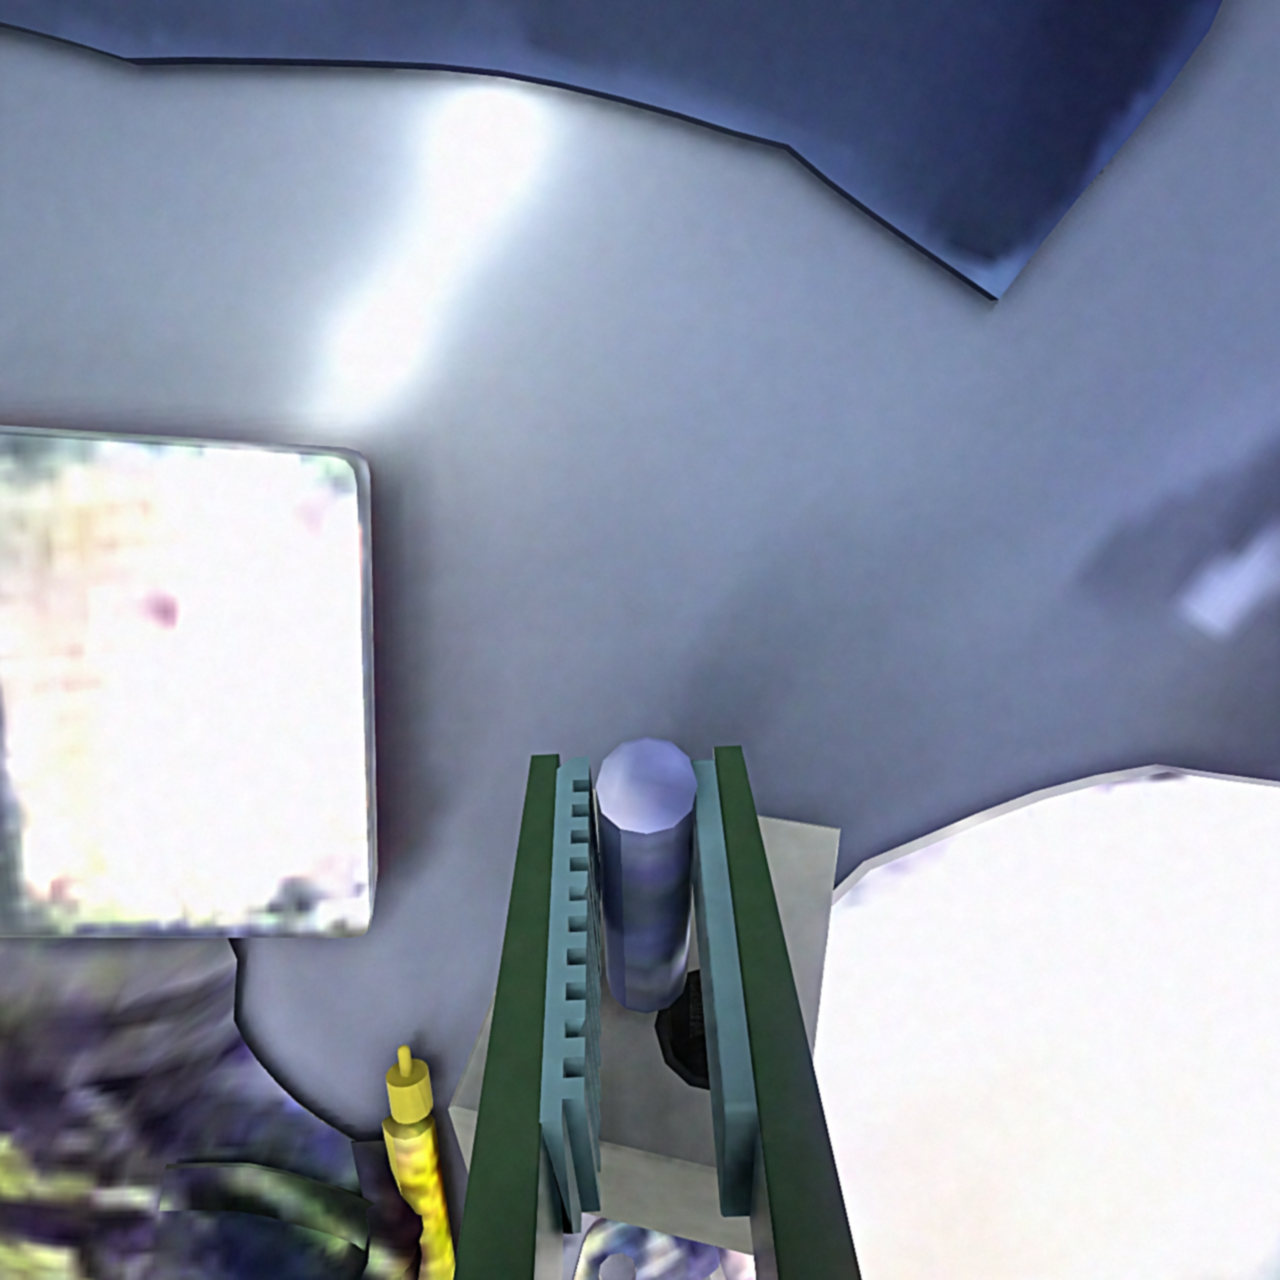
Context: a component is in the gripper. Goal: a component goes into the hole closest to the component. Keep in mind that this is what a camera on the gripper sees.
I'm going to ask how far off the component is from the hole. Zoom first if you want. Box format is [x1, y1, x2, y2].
[440, 610, 900, 1070]
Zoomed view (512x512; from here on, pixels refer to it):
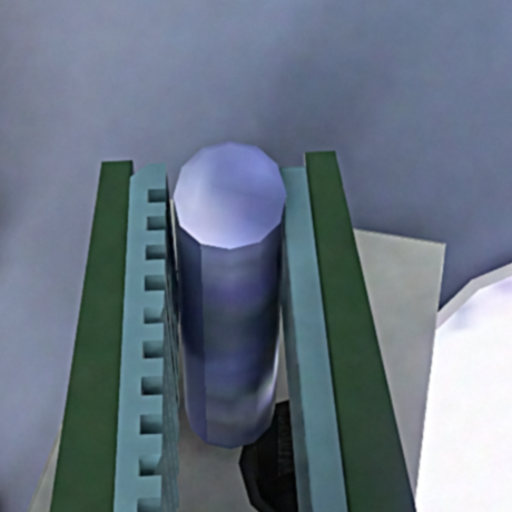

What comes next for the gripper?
Tilt the component's tail end 3° farther from the camera, pivoting on its leading end. Shift the component 10.9 mm right. Then push it straight in.

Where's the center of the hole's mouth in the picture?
[309, 462]

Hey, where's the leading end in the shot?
[230, 408]

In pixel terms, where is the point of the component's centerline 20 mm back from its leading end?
[229, 323]

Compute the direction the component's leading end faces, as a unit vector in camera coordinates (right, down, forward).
[0.01, 0.75, 0.67]

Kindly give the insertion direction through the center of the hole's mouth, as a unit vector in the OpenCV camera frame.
[0.03, 0.78, 0.63]

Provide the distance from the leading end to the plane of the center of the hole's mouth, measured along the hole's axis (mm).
14.4

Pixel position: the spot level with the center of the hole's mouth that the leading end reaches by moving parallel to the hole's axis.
[233, 465]
